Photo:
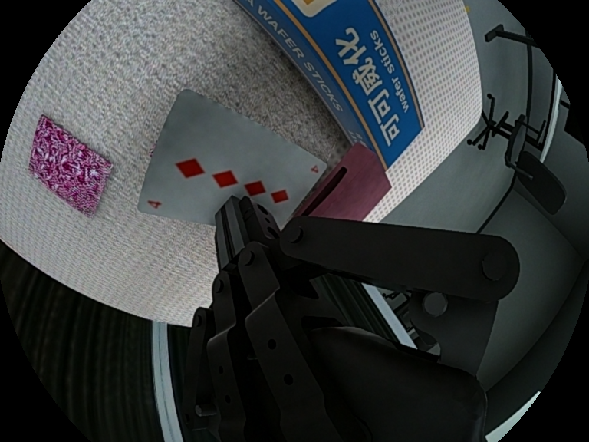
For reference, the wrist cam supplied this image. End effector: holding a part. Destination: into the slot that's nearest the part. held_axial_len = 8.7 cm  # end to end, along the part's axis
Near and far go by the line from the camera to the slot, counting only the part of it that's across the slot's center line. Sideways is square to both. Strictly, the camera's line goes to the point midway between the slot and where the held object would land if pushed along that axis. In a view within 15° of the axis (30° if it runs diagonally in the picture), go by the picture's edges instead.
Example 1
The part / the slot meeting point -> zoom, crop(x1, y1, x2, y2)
crop(140, 80, 410, 350)
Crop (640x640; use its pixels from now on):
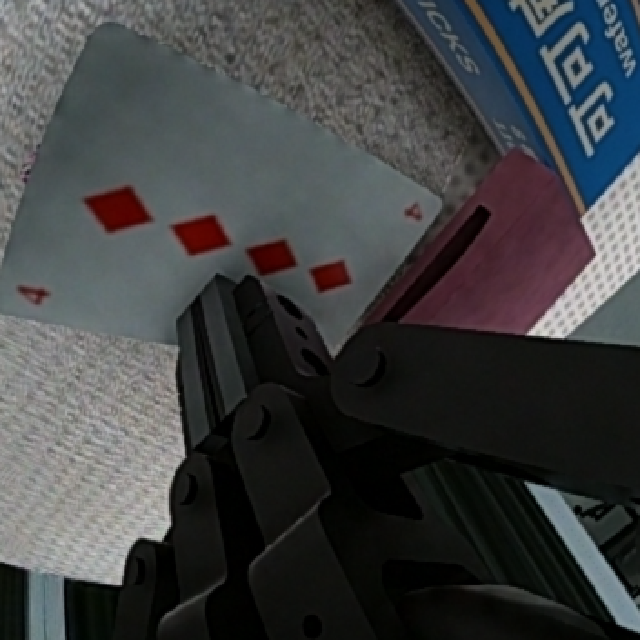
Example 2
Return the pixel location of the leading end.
(379, 290)
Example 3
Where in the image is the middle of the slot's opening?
(409, 301)
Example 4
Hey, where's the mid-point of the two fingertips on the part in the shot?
(237, 331)
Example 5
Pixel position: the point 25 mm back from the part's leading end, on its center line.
(307, 265)
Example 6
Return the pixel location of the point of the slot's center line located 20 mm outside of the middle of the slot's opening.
(365, 280)
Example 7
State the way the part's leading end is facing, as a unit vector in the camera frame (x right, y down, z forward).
[0.66, 0.15, 0.73]
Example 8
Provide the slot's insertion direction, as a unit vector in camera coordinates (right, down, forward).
[0.57, 0.18, 0.80]
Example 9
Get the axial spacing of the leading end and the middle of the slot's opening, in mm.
3
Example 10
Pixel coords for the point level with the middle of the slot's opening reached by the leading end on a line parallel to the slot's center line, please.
(386, 293)
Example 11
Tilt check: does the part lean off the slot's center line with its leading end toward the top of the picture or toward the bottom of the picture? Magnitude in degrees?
4 deg up
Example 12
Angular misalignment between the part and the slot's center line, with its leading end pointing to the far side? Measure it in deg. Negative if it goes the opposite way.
-6
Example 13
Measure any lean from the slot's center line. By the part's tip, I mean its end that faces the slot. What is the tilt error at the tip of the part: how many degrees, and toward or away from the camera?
6° toward the camera
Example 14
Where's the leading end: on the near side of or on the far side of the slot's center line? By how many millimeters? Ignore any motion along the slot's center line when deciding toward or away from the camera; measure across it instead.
8 mm to the far side
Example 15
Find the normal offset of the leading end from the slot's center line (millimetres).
8
